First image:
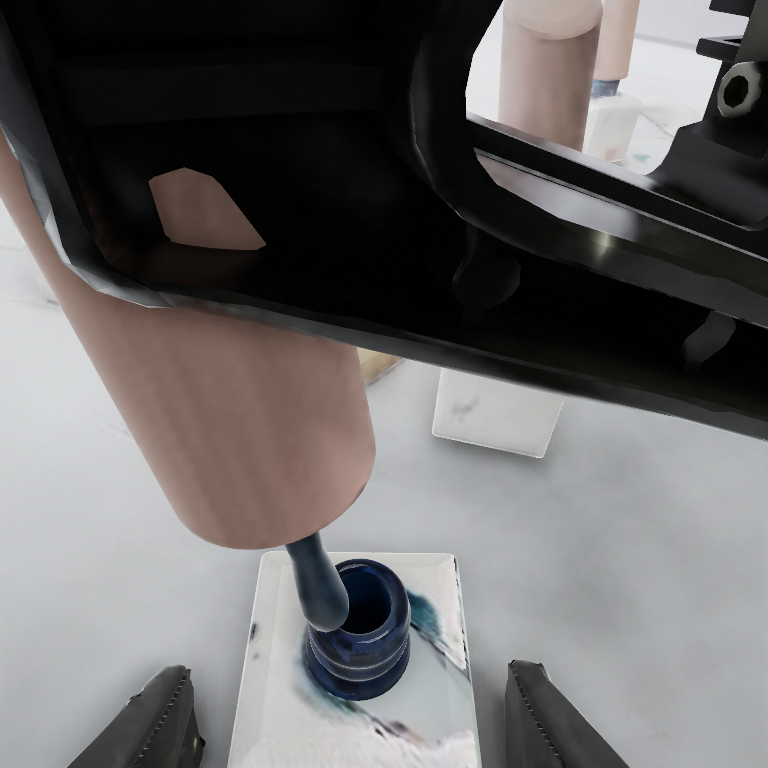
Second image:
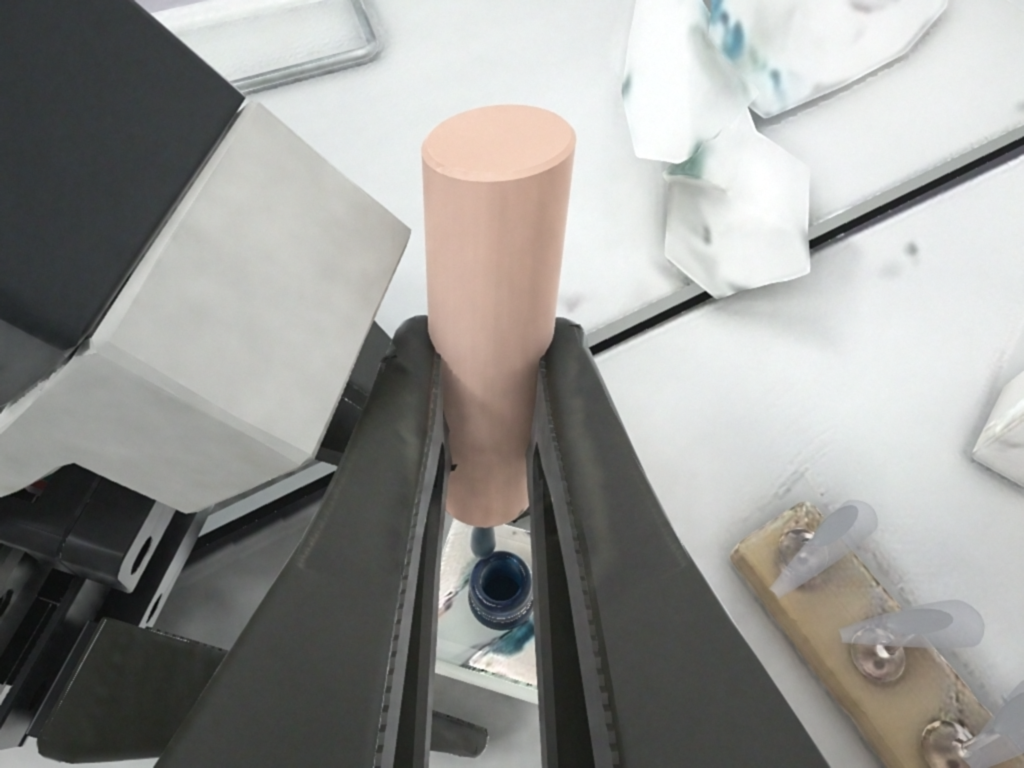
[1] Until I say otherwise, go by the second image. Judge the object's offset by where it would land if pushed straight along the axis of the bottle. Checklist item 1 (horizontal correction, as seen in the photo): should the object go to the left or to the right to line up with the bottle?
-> Right

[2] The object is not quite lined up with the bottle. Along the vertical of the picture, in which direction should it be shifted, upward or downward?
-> Downward

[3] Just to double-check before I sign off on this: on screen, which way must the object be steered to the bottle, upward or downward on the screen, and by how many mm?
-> Downward, 4.2 mm

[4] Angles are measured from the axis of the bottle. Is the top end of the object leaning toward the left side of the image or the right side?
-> Right side

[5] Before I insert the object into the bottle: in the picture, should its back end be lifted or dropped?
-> Dropped

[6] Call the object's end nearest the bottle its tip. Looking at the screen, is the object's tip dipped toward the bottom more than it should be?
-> Yes

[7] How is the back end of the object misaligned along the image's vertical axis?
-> Tilted up
